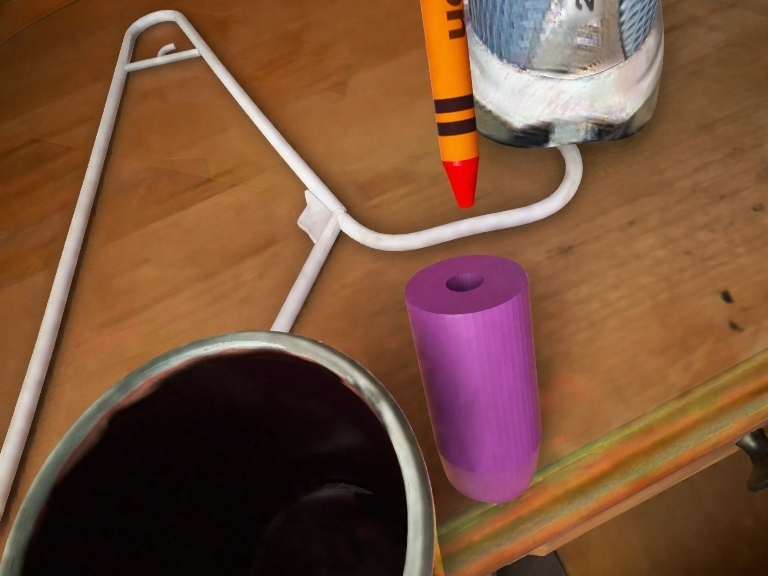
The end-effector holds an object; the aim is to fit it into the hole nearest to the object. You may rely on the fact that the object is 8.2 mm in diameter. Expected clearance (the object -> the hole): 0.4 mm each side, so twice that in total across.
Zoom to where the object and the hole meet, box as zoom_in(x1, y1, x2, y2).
zoom_in(350, 0, 670, 320)
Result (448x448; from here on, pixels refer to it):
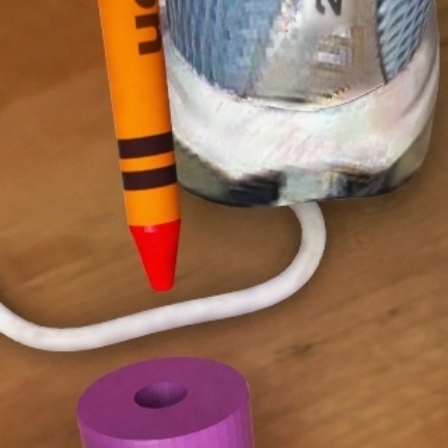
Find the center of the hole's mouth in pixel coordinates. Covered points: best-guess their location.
(160, 395)
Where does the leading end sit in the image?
(163, 290)
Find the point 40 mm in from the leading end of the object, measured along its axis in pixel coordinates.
(129, 12)
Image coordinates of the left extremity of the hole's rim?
(133, 398)
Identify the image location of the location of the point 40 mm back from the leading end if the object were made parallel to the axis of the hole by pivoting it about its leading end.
(124, 13)
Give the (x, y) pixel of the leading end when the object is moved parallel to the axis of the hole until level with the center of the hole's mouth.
(176, 388)
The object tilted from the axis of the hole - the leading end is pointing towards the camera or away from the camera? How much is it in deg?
towards, 5°
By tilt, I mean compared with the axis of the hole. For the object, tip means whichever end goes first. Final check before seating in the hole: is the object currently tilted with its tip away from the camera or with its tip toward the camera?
It is tilted with its tip 5° toward the camera.
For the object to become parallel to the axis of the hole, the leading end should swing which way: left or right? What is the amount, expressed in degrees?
right, 1°
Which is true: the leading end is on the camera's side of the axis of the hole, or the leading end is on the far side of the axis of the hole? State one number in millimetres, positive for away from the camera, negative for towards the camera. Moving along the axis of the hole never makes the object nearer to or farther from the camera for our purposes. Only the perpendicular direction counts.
1.4
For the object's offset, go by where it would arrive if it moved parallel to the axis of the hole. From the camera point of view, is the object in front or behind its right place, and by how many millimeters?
Behind, 1.4 mm
